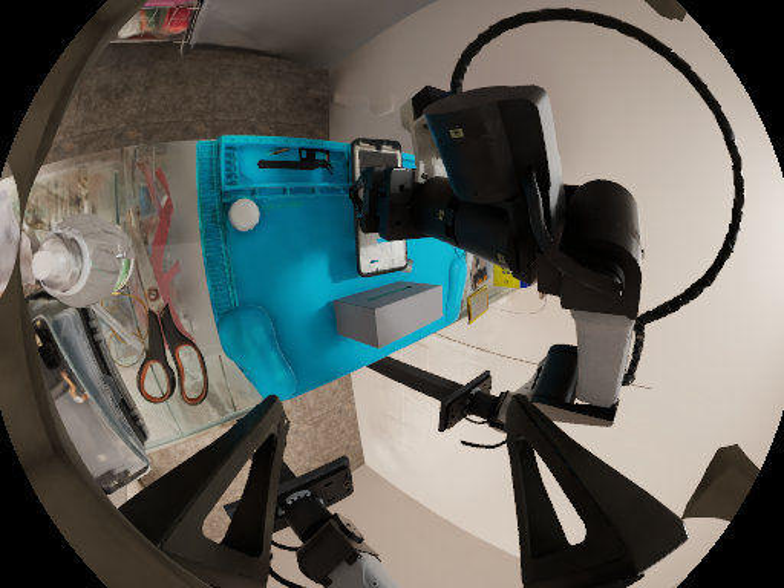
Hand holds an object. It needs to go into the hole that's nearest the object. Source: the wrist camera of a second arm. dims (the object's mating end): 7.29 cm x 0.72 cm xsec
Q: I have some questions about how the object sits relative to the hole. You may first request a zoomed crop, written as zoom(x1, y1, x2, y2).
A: zoom(240, 70, 500, 330)
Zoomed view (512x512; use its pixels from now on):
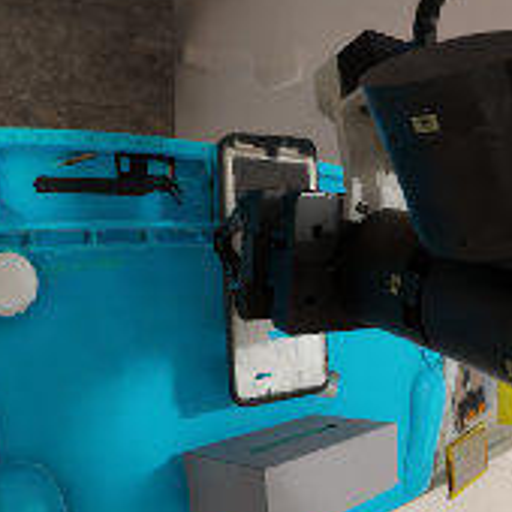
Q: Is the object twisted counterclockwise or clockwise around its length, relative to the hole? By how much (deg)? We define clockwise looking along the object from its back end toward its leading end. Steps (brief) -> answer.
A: Across its leading end, its midline runs from (239, 408) to (321, 392)
Matched to the hole, that would run from (244, 409) to (316, 391)
So it's rolled about 10° clockwise
Final answer: clockwise, 10 deg
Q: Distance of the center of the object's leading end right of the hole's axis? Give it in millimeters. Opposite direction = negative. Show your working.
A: Leading end at (282, 400), hole at (296, 437)
Gap along the axis ≈ 25.3 mm
Pushed straight in, it lands at (285, 439)
Its miss has a component of 11.4 px left
Scale that way ≈ 1.56 px/mm
Offset = 11.4 / 1.56 = 7.3 mm
Final answer: -7.3
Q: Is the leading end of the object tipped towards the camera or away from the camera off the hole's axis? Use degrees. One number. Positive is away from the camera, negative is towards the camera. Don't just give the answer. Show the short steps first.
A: If it were straight, the object would be seen about 80° from end-on
It's seen about 80° from end-on
Its back end leans 80 - 80 = 0°
Final answer: 0
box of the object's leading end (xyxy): [236, 391, 325, 409]
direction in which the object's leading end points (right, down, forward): [0.07, 0.97, 0.25]
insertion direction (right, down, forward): [0.07, 0.97, 0.24]
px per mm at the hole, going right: 1.6
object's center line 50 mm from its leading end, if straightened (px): (276, 320)
